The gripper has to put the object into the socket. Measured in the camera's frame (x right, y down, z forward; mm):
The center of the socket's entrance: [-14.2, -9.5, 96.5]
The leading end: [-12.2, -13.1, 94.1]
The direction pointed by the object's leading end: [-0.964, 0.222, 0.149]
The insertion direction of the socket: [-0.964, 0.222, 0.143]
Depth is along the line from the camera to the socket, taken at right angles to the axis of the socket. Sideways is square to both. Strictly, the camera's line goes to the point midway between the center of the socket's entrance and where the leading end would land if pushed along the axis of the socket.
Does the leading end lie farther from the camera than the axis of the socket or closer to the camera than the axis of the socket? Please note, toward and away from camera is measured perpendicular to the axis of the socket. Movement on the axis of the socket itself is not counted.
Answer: closer

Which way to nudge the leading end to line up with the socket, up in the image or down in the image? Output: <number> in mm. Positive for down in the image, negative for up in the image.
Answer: 3.4

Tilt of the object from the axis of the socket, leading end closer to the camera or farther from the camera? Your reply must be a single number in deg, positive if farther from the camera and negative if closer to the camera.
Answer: 0
